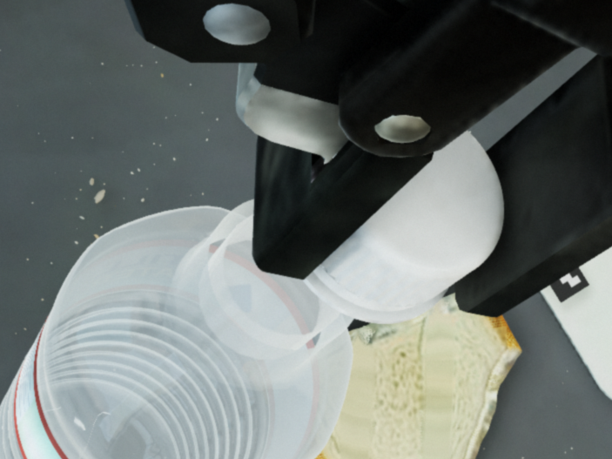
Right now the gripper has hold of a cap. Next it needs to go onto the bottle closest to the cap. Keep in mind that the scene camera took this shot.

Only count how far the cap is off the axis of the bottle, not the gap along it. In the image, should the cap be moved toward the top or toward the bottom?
Top

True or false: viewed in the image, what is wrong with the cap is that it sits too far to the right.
True

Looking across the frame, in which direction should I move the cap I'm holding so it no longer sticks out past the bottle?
To the left.

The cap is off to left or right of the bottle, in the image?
Right
